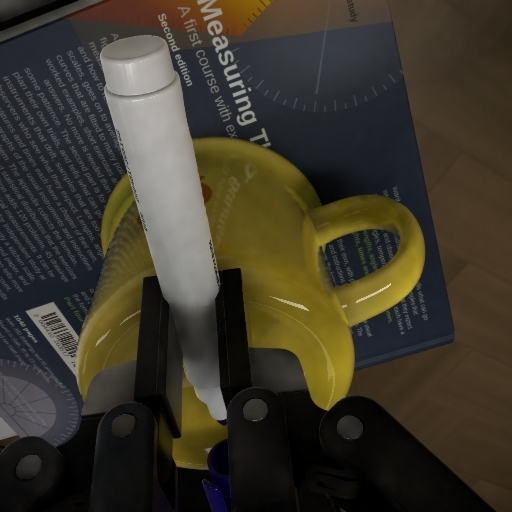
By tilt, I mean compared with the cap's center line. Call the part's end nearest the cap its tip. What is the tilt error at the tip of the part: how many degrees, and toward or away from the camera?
7° away from the camera
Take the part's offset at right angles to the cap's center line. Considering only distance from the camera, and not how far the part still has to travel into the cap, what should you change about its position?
Move it closer to the camera
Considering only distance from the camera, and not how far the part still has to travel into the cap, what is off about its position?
It is too far from the camera
